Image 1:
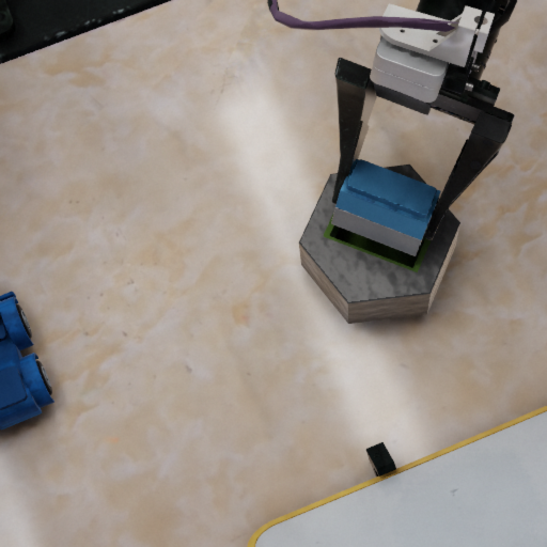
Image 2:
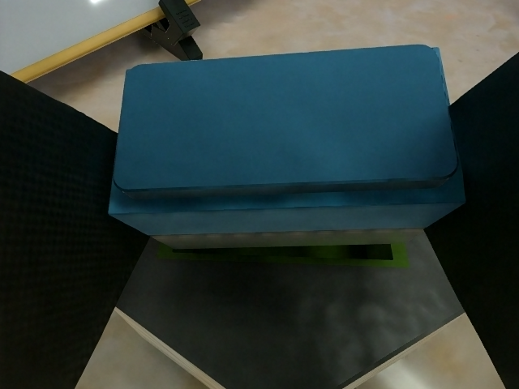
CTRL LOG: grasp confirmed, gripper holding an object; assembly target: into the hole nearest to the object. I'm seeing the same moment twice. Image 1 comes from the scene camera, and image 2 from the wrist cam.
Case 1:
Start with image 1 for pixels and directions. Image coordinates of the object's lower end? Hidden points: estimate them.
(379, 224)

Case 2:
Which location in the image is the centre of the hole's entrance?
(379, 232)

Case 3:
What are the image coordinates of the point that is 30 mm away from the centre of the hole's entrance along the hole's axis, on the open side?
(380, 216)

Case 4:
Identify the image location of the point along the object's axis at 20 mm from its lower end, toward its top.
(385, 206)

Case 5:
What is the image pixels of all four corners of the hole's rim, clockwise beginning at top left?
(346, 197), (429, 228), (412, 268), (329, 235)

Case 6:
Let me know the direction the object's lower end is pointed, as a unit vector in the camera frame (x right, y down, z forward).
[-0.13, 0.57, 0.81]

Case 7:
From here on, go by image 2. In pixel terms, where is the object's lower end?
(284, 191)

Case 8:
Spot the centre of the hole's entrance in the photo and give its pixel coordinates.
(281, 209)

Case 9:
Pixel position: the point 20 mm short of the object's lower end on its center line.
(282, 165)

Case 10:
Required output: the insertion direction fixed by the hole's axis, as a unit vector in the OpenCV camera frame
[0.02, 0.59, 0.81]

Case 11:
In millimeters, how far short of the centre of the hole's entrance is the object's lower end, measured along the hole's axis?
11.6 mm

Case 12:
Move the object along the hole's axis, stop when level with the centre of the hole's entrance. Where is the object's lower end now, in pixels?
(283, 213)

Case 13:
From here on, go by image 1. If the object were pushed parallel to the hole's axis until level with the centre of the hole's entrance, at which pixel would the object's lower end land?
(379, 230)

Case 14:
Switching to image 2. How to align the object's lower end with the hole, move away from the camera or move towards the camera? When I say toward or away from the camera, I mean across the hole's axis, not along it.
away

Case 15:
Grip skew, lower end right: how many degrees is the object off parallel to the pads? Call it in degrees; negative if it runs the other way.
-1

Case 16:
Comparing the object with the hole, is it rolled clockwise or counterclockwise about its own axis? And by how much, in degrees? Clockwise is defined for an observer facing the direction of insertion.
2 degrees counterclockwise

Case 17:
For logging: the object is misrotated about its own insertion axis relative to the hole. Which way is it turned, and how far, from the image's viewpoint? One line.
counterclockwise 2 degrees

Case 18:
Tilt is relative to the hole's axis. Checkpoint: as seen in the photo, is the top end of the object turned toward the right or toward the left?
left

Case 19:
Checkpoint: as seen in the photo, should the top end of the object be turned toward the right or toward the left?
right

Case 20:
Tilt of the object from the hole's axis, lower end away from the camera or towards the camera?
away

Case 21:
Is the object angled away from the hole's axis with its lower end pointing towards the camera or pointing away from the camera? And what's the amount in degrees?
18 degrees away

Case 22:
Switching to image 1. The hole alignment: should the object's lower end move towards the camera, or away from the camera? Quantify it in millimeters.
1.6 mm towards
